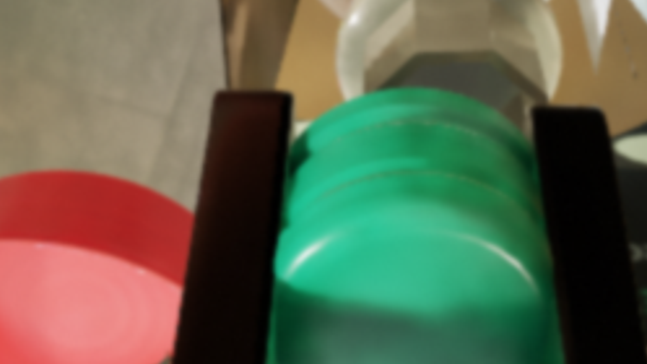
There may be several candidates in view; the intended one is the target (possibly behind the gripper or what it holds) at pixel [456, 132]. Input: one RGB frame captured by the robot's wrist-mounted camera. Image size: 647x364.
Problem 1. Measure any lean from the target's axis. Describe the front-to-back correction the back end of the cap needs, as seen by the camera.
Leaning toward the camera
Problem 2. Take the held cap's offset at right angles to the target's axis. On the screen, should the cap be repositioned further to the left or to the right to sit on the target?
It should be repositioned further to the right.
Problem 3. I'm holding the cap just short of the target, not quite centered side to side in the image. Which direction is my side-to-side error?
Leftward.
